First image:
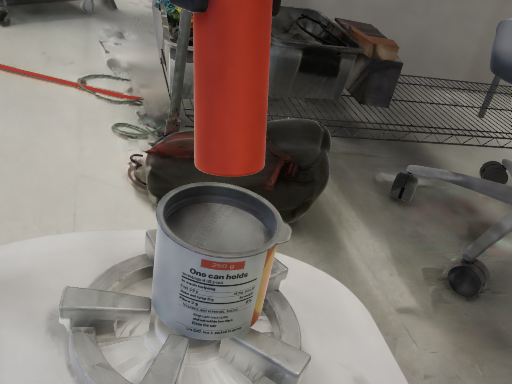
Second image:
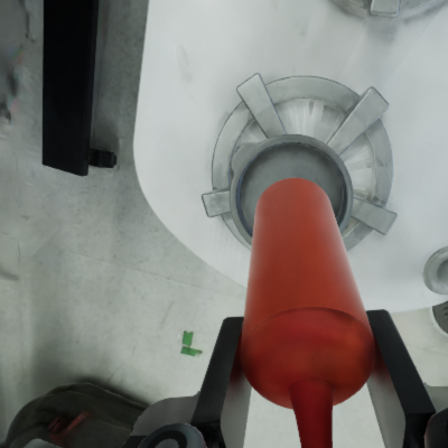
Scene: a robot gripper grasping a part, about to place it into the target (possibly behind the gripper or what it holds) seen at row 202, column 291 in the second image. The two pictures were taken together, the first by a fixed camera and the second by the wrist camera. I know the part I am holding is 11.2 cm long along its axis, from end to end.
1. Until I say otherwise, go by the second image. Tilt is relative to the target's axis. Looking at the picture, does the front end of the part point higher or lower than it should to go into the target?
higher
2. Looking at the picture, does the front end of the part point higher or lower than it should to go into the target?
higher
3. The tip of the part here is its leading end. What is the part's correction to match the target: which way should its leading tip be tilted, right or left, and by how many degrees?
Right, 2 degrees
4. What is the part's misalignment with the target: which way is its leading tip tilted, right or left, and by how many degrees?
Left, 2 degrees
